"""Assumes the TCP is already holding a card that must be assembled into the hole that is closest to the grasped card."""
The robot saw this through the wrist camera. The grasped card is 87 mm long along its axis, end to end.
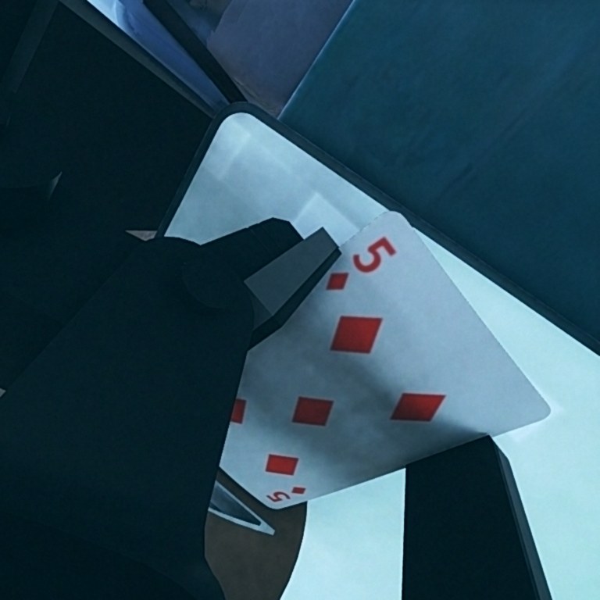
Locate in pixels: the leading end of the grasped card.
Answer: (215, 454)
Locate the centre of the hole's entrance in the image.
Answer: (184, 475)
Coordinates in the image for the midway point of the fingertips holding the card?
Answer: (378, 369)
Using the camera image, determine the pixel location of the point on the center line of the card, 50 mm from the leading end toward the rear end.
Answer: (333, 395)
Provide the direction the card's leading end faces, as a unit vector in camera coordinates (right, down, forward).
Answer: [-0.71, 0.53, 0.47]
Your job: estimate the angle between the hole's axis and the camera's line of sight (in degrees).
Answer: 17.8°
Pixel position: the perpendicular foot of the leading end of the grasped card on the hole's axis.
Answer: (192, 467)
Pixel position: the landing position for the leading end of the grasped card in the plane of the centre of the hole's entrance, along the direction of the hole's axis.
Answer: (206, 463)
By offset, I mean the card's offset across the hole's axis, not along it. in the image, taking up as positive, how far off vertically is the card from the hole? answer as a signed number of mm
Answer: +4.5 mm
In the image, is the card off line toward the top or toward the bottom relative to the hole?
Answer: Toward the top
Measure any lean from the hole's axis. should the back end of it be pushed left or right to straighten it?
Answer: left
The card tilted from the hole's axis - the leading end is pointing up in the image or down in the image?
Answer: Down
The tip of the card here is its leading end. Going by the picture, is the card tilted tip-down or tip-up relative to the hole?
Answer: tip-down
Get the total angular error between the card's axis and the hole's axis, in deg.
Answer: 16.4°
